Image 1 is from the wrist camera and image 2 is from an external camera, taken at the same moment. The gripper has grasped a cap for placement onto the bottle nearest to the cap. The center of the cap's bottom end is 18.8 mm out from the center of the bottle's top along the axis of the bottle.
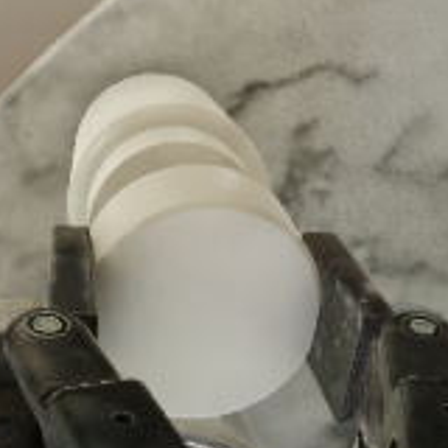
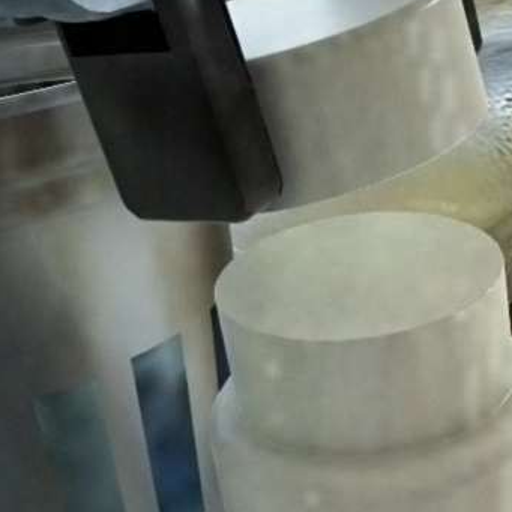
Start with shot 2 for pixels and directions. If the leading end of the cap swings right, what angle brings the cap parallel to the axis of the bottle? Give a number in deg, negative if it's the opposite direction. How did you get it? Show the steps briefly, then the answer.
Leading end at [323, 144]
10 mm back along its center line: [302, 75]
If it were straight, that would be at [313, 74]
The difference has a component of 11.5 px left
At about 7.54 px/mm, that's 11.5 / 7.54 = 1.5 mm
Its rear end leans asin(1.5 / 10) = 9° that way, so its leading end points right
So: -9

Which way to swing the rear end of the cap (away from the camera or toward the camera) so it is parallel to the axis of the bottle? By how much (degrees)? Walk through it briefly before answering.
If it were straight, the cap would be seen about 71° from end-on
It's seen about 73° from end-on
Its rear end leans 73 - 71 = 2° away from the camera, so its leading end points toward the camera
So: toward, 2°
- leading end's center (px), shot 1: [190, 271]
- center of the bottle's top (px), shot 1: [179, 233]
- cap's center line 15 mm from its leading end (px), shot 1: [202, 308]
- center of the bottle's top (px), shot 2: [358, 268]
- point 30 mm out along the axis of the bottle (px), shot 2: [331, 64]
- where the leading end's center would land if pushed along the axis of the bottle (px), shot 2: [340, 268]
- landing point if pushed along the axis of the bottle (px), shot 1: [182, 244]

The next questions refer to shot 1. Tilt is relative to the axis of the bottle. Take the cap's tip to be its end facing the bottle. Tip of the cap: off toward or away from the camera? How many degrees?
Toward, 9°

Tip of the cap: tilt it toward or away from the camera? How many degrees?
Away, 9°
